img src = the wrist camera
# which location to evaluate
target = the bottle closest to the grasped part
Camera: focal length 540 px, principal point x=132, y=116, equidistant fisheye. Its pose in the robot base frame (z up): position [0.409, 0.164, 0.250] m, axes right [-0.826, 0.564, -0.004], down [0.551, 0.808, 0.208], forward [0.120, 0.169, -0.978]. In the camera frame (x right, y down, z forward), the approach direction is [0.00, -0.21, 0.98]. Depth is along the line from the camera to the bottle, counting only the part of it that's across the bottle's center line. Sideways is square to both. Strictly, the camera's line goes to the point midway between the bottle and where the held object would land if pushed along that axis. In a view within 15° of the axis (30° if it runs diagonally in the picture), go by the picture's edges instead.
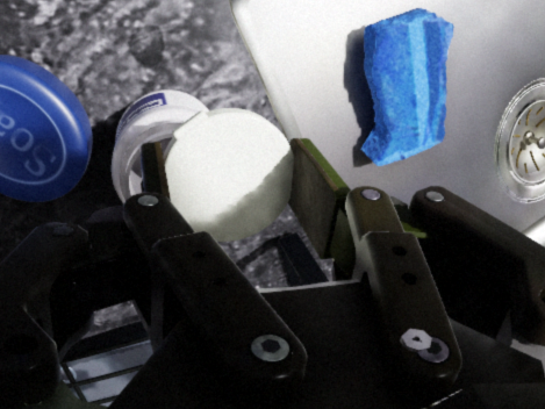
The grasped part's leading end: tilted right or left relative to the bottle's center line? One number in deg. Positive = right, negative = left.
-1
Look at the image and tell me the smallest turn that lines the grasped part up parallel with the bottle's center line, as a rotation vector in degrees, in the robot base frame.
[3, 0, 0]
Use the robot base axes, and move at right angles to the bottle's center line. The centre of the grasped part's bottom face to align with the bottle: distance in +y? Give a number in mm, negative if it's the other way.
0
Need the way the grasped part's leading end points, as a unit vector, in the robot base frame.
[0.01, -0.05, -1.00]
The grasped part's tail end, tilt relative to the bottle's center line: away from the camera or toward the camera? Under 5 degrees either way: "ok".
ok
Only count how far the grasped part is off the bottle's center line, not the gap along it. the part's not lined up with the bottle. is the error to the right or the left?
to the right
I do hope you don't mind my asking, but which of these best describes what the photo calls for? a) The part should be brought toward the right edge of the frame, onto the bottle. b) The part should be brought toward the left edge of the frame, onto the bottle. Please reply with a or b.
b
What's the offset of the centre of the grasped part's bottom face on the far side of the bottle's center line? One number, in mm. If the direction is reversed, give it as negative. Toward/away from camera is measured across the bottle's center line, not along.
-4
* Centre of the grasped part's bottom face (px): x=226, y=172
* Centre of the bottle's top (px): x=175, y=182
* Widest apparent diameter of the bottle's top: 102 px
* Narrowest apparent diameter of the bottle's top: 95 px
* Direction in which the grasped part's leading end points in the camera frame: [-0.03, -0.25, 0.97]
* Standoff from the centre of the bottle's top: 20 mm
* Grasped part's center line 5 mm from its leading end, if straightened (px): x=228, y=177
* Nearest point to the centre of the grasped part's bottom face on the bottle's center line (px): x=180, y=202
